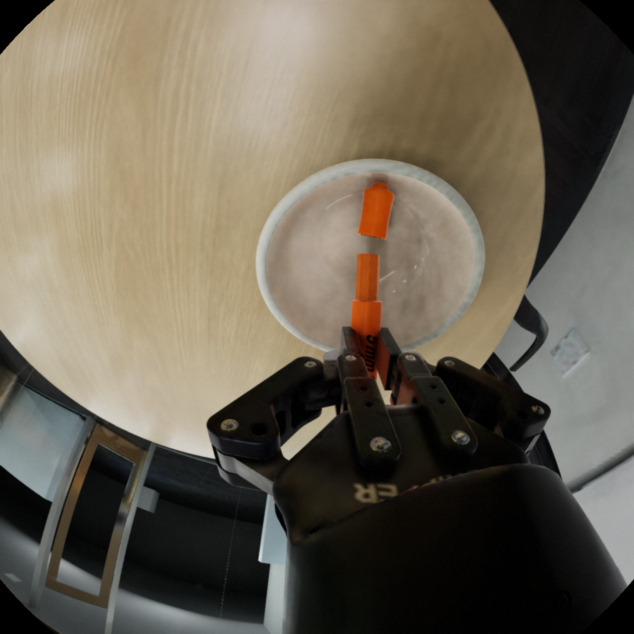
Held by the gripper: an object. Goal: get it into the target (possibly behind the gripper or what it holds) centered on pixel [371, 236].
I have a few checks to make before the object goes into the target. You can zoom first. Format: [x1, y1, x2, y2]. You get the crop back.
[300, 200, 440, 340]
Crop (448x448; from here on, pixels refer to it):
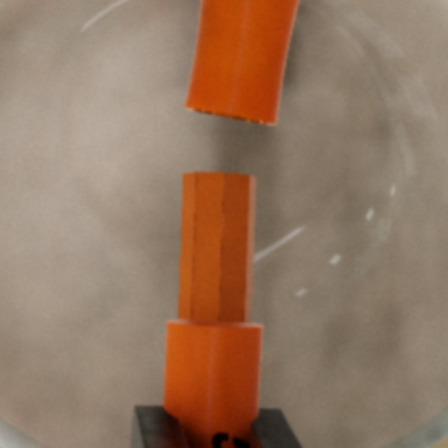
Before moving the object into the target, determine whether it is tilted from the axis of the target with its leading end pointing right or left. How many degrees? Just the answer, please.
Left, 9 degrees
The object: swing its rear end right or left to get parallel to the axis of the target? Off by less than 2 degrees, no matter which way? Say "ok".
Left
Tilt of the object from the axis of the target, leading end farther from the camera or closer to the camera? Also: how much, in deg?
Farther, 7 degrees
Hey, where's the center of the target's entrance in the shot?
(230, 116)
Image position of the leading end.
(219, 175)
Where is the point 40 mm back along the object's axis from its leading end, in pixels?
(210, 393)
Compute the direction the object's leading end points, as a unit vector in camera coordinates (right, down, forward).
[0.03, -0.99, -0.14]
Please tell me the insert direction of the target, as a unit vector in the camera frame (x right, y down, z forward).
[0.15, -0.95, -0.27]
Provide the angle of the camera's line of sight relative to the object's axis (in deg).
85 degrees
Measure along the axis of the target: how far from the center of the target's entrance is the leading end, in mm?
11.2 mm
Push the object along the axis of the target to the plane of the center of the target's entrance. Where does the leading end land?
(230, 115)
